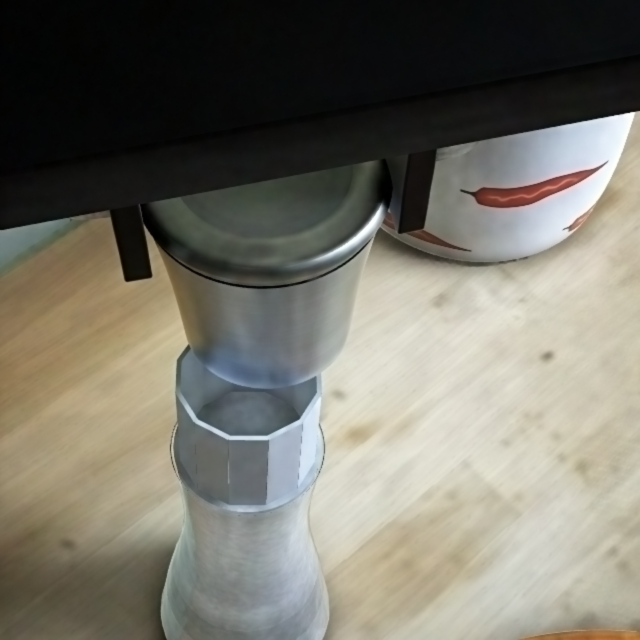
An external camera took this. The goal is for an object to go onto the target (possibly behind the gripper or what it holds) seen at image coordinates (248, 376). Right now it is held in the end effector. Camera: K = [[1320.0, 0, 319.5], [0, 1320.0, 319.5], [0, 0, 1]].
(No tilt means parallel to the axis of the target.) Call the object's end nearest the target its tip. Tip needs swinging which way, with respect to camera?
Away from the camera.

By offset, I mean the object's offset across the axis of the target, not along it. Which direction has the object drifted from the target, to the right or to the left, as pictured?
It has drifted to the right.

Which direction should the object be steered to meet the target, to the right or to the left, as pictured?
It should be steered to the left.

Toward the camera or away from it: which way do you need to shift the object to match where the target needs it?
Toward

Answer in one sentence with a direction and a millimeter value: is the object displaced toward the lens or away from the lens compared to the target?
It is displaced 16.3 mm away from the lens.

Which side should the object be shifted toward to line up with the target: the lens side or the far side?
the lens side

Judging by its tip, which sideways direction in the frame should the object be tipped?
Left
